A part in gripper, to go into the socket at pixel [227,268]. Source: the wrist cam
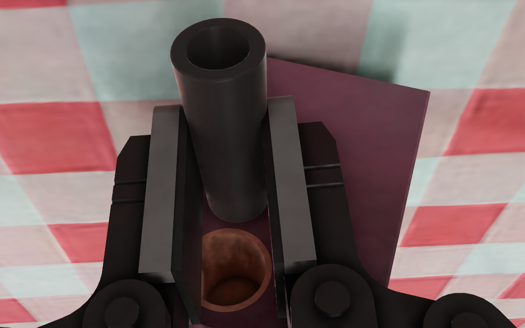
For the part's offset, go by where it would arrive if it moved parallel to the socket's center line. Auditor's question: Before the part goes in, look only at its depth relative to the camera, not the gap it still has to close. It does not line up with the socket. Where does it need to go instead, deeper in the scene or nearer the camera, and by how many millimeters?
Nearer the camera, 13 mm

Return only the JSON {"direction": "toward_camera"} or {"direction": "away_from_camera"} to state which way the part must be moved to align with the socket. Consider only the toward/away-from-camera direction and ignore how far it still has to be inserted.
{"direction": "toward_camera"}

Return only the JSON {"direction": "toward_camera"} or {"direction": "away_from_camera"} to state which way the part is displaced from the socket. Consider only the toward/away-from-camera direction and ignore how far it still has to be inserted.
{"direction": "away_from_camera"}

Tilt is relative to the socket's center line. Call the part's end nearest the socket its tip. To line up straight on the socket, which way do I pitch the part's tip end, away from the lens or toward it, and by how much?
Away from the lens, 5°

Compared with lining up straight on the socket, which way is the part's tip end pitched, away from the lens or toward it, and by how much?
Toward the lens, 5°

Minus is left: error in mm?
6 mm
